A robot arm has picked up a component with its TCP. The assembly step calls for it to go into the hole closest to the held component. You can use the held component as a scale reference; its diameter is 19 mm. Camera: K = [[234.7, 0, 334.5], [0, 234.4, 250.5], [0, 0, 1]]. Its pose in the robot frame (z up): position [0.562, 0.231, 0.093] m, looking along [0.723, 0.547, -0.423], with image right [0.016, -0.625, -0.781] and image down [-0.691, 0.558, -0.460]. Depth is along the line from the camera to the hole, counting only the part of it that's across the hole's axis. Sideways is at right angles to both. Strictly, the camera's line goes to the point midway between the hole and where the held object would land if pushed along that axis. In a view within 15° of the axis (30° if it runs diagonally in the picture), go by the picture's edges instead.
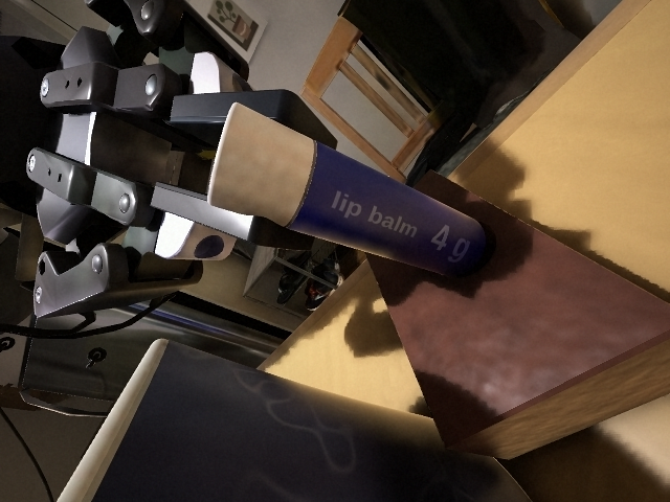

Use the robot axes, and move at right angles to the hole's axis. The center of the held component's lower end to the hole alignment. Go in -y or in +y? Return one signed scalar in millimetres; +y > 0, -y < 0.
0

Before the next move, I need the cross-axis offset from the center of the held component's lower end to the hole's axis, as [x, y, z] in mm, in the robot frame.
[0.3, -0.5, 0.0]

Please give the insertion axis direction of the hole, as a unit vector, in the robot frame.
[0.00, 0.00, -1.00]

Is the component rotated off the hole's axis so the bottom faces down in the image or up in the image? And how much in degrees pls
up, 12°

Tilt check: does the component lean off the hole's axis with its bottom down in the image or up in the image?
up
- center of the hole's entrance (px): [460, 248]
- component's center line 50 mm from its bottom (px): [305, 188]
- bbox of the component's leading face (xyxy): [429, 216, 486, 276]
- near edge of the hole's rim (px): [483, 267]
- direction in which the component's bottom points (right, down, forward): [0.86, 0.24, 0.44]
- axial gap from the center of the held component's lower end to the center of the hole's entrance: 3 mm
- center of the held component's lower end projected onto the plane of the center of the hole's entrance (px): [459, 250]
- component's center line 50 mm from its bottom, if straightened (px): [325, 139]
